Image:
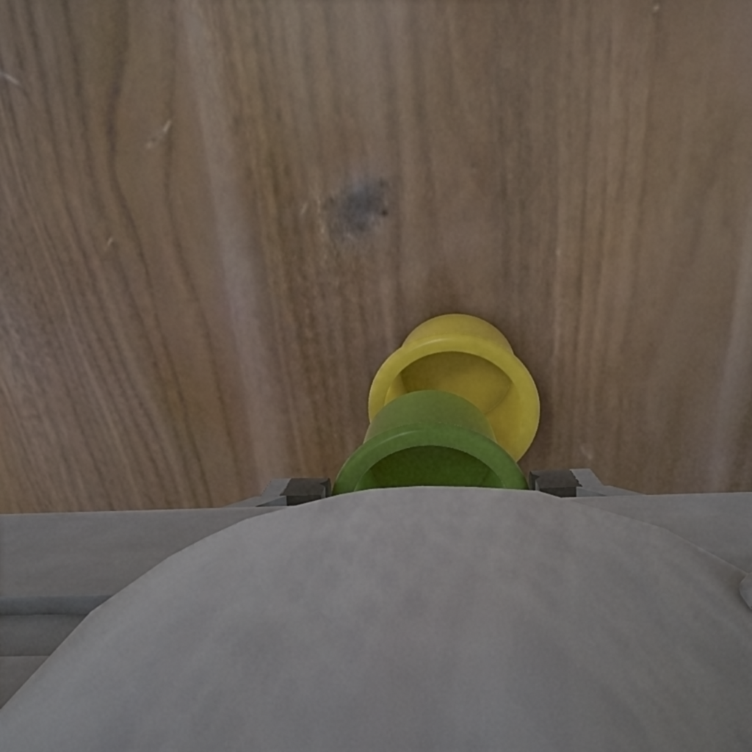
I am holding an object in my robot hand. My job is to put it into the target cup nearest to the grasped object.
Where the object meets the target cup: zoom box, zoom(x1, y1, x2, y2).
zoom(310, 270, 660, 620)
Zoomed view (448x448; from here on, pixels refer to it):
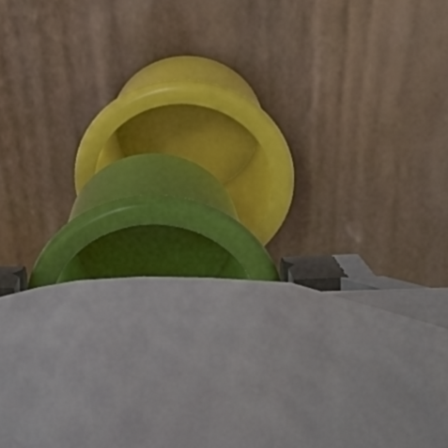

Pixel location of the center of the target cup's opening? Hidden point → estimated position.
(182, 185)

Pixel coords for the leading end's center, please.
(153, 229)

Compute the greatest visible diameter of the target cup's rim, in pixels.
178

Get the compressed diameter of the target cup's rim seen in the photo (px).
154

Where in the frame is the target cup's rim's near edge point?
(190, 104)

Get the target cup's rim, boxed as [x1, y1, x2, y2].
[95, 104, 272, 260]

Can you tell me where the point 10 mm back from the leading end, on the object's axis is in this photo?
(153, 251)

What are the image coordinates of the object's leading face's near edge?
(160, 152)

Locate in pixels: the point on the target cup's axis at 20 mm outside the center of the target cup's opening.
(179, 227)

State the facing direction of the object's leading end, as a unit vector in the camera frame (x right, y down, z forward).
[0.06, -0.38, 0.92]

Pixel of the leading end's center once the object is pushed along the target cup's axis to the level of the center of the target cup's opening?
(158, 186)

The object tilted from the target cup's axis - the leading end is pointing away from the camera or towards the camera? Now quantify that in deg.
3.5° away

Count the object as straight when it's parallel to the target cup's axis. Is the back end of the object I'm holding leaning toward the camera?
Yes.

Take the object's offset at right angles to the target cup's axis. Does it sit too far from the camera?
Yes.

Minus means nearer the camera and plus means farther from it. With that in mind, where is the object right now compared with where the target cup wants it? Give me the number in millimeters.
+1.0 mm

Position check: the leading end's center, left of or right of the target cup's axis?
Left

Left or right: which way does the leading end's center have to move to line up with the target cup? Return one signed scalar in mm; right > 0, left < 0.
5.9

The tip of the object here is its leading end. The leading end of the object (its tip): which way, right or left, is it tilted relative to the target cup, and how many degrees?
Left, 3.6°
